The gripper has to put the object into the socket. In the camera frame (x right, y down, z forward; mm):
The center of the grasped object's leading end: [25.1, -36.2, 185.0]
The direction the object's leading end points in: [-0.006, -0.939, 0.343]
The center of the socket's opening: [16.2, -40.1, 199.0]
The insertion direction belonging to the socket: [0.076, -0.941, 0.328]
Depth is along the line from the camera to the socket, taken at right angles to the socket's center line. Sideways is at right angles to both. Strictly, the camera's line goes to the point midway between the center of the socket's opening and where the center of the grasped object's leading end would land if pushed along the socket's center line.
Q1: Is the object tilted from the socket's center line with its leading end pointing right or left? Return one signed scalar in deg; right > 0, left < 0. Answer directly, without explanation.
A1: -5
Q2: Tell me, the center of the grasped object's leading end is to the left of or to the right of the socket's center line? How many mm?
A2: Right, 10.3 mm
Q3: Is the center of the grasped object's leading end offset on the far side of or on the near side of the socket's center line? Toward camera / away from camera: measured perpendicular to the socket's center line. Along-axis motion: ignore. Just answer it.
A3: Near side
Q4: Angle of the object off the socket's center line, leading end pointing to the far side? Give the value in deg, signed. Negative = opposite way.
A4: 0
